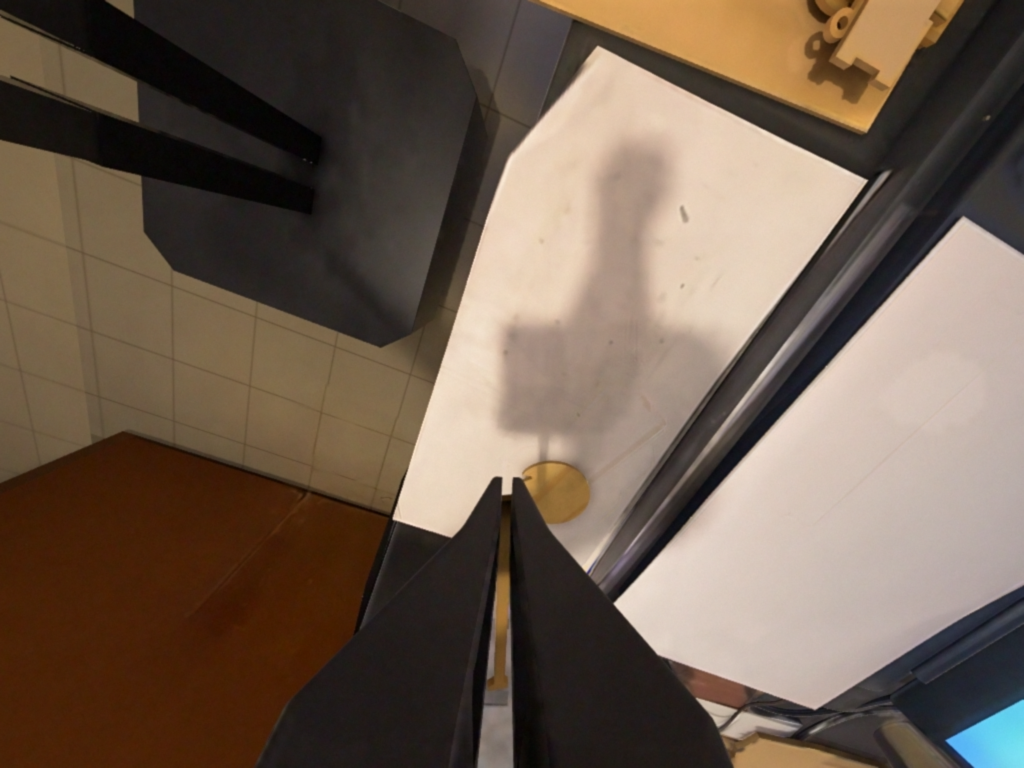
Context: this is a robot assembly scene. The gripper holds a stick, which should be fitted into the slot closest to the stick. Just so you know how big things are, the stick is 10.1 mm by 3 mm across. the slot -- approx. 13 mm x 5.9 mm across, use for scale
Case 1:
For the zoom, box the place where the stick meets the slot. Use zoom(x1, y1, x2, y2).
zoom(440, 590, 580, 730)
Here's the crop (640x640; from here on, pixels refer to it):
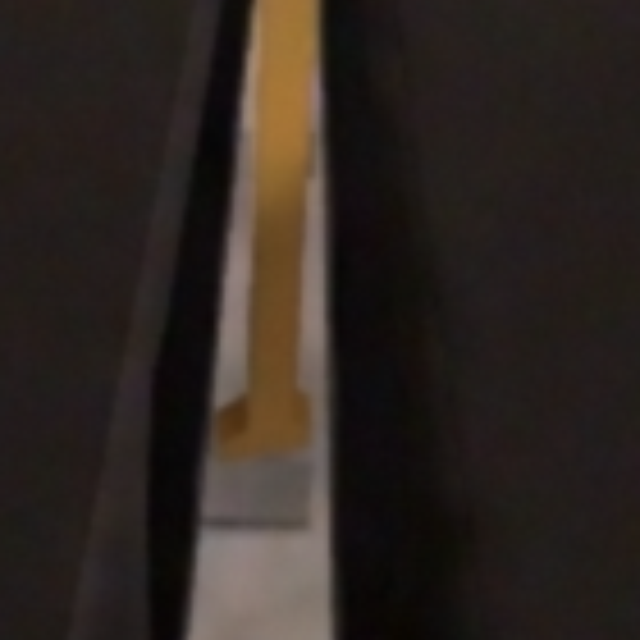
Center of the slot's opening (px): (255, 495)
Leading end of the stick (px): (264, 437)
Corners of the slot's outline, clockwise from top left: (200, 460), (313, 462), (313, 531), (196, 528)
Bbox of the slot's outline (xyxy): [196, 460, 313, 531]
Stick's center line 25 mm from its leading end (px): (269, 290)
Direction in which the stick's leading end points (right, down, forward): [-0.04, 0.93, 0.36]
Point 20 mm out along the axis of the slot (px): (262, 391)
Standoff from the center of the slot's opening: 21 mm
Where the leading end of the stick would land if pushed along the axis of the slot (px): (257, 547)

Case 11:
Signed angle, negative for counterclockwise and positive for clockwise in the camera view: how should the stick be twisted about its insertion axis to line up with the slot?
9°

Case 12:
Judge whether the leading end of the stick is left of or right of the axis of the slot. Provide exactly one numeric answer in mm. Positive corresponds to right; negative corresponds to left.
1

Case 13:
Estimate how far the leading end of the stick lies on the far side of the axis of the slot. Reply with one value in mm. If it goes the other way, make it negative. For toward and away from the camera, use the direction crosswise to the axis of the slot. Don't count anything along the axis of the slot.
-4

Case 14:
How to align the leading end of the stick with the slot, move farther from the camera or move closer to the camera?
Farther

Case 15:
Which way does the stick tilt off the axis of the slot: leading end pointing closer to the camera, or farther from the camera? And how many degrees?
0°
